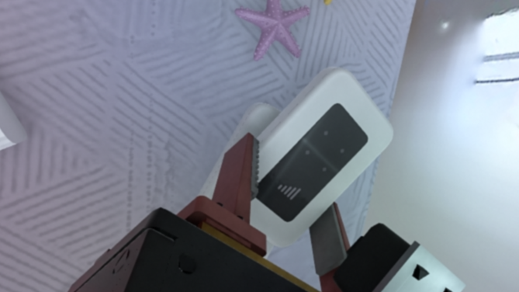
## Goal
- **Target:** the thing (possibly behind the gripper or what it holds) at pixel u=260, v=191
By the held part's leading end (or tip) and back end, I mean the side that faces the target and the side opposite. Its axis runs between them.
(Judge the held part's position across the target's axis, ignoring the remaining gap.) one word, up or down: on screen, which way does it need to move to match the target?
down
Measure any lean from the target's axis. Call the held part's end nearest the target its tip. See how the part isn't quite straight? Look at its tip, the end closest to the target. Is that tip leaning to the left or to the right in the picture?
Right
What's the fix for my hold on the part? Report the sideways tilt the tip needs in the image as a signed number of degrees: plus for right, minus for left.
-4°
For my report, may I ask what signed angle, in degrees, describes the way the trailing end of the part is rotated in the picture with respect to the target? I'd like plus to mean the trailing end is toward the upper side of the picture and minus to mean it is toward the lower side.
-6°
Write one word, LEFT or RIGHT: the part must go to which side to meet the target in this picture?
LEFT
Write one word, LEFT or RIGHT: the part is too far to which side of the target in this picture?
RIGHT
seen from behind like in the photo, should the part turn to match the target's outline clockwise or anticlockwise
anticlockwise
